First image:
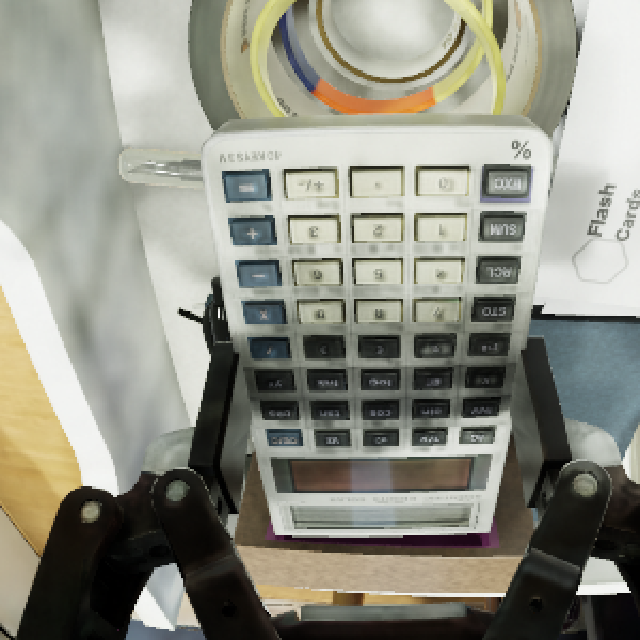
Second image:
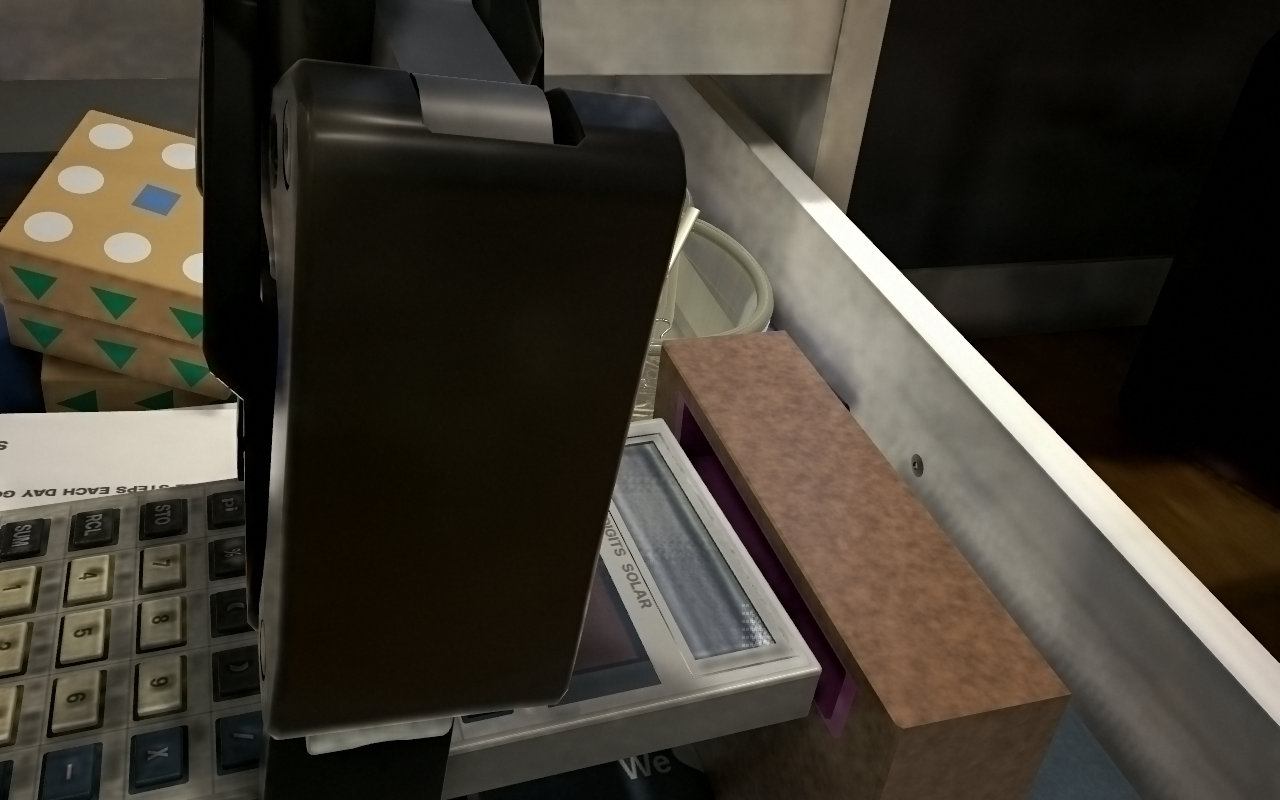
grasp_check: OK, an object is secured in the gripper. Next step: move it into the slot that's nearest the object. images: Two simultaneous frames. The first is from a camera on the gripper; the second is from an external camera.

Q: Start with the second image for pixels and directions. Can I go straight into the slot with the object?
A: Not yet. Roll the object 2.9° clockwise, as seen from its rear end. Then slide it straight in.
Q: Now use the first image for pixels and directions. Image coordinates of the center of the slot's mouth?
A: (382, 529)
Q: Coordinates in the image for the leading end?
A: (382, 523)
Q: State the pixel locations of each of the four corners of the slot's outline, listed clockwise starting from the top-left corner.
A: (280, 508), (487, 515), (489, 546), (275, 538)
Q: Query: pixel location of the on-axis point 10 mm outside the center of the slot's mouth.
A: (382, 513)
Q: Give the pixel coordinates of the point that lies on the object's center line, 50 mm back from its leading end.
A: (380, 419)
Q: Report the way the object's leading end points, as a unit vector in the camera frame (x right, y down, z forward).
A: [0.02, 0.81, 0.58]
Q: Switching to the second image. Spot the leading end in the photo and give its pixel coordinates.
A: (729, 549)
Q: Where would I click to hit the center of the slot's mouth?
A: (748, 545)
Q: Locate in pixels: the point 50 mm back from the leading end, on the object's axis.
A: (439, 602)
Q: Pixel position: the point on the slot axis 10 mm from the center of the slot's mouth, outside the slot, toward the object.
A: (694, 553)
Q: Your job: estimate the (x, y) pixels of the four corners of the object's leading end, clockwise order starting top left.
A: (663, 417), (823, 667), (813, 720), (659, 463)
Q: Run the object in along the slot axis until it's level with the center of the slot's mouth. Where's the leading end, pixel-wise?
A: (748, 547)
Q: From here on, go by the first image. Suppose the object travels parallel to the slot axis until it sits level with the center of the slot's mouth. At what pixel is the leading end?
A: (382, 528)
